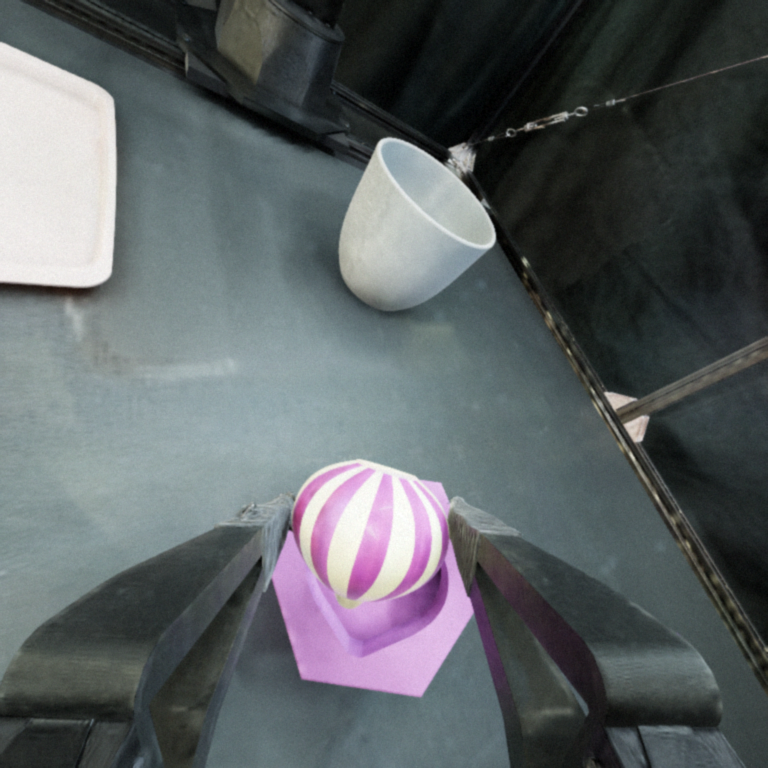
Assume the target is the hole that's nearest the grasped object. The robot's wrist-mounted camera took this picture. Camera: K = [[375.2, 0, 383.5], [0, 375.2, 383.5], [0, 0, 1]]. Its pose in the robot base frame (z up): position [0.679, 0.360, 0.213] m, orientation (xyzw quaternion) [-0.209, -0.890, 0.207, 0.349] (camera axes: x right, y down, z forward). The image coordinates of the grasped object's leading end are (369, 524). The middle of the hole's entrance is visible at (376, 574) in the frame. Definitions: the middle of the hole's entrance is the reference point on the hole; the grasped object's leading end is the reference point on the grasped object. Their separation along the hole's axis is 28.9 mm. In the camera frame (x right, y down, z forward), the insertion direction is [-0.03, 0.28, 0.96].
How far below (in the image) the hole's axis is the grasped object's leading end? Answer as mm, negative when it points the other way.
-22

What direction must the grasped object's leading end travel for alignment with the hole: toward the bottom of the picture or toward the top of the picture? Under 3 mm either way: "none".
down

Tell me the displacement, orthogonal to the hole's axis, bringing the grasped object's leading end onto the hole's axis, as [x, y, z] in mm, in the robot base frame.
[7.4, 20.4, -5.6]

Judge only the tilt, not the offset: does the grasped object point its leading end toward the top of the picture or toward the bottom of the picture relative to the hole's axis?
up

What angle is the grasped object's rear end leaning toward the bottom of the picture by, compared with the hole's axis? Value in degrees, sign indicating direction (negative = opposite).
11

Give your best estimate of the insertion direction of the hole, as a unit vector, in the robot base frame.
[-0.60, 0.00, -0.80]

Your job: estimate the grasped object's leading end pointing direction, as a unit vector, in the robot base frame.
[-0.64, -0.18, -0.74]

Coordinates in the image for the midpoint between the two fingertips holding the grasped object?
(371, 504)

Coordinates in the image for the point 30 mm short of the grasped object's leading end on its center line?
(372, 554)

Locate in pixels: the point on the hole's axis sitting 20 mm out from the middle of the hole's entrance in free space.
(376, 585)

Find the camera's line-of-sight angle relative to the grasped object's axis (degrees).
16 deg

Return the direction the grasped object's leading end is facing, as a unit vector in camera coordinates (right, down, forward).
[-0.06, 0.09, 0.99]

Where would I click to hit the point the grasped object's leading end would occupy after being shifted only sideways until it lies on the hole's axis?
(376, 592)

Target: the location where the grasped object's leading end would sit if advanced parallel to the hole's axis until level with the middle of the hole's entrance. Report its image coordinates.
(370, 518)

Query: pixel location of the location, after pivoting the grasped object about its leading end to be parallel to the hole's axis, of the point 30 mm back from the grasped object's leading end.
(368, 533)
